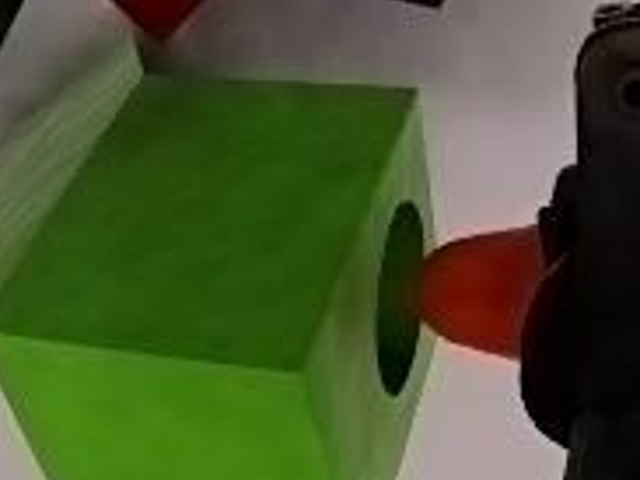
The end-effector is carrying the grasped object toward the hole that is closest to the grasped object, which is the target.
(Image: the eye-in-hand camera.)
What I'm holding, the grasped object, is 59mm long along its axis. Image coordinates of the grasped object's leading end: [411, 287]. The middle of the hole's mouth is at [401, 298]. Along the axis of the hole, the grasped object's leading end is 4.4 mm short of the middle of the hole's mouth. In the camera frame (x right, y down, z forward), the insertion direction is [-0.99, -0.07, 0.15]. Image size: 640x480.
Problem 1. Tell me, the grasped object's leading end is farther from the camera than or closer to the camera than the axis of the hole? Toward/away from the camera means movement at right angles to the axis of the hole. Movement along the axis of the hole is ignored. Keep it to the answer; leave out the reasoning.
closer
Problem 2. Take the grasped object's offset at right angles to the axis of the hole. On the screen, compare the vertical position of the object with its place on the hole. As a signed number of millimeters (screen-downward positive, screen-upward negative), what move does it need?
+1.9 mm
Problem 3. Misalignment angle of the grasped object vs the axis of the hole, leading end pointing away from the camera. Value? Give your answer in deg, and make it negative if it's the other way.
-1
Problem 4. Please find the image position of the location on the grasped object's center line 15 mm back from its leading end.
[510, 294]
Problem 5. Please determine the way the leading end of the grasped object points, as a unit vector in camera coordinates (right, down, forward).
[-0.99, -0.06, 0.12]
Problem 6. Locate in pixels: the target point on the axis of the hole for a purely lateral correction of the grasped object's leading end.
[428, 301]
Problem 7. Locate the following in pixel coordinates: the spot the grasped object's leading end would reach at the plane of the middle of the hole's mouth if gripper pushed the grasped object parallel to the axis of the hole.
[383, 284]
